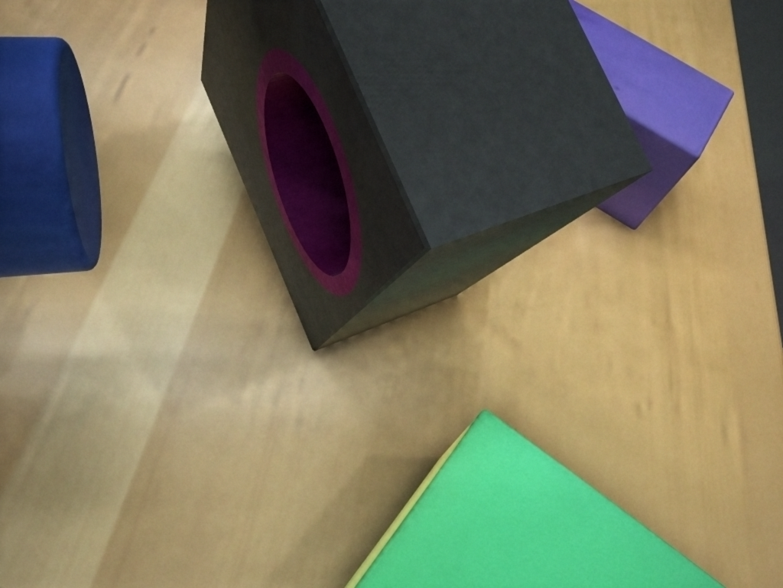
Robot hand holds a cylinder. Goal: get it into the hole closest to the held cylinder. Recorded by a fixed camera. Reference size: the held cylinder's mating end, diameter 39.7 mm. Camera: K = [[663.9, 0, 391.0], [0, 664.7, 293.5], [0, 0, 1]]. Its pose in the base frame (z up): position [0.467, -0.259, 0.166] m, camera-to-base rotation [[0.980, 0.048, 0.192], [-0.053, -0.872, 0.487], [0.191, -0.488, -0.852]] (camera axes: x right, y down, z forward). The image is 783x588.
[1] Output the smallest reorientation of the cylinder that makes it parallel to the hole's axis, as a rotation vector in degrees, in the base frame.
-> [0, 0, 16]
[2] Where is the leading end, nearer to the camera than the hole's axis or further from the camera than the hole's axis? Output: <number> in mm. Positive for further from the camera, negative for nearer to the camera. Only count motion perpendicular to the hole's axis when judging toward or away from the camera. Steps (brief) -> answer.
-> Leading end at (83, 158), hole at (303, 179)
Gap along the axis ≈ 39.8 mm
Pushed straight in, it lands at (291, 108)
Its miss has a component of 7.3 px nearer to the camera
Scale that way ≈ 1.57 px/mm
Offset = 7.3 / 1.57 = 4.6 mm
Final answer: -4.6
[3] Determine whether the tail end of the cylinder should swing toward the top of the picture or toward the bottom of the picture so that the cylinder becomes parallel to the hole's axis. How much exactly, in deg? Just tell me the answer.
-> Down, 13°
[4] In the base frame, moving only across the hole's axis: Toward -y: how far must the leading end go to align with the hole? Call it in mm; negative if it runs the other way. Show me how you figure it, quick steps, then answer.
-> Move toward the bottom of the picture ≈ 14.1 mm, along [0.33, -0.71, -0.62]
Move further from the camera ≈ 4.7 mm, along [-0.26, 0.56, -0.78]
y: 14.1 × -0.71 + 4.7 × 0.56 = -7.4 mm
Final answer: 7.4
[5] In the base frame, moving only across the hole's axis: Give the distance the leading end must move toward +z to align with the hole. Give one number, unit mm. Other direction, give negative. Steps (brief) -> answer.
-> Move toward the bottom of the picture ≈ 14.1 mm, along [0.33, -0.71, -0.62]
Move further from the camera ≈ 4.7 mm, along [-0.26, 0.56, -0.78]
z: 14.1 × -0.62 + 4.7 × -0.78 = -12.4 mm
Final answer: -12.4
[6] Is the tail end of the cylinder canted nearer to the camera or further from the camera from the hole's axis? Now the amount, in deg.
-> Further, 10°
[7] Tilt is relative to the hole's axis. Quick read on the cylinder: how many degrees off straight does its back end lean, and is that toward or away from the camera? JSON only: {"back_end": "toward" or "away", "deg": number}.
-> {"back_end": "away", "deg": 10}
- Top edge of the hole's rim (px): (274, 73)
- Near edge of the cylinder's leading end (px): (62, 150)
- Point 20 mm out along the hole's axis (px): (212, 205)
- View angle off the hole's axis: 72°
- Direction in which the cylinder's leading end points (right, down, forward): [0.96, -0.09, 0.27]
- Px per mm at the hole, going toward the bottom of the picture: 4.8
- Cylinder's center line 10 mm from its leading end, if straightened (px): (22, 172)
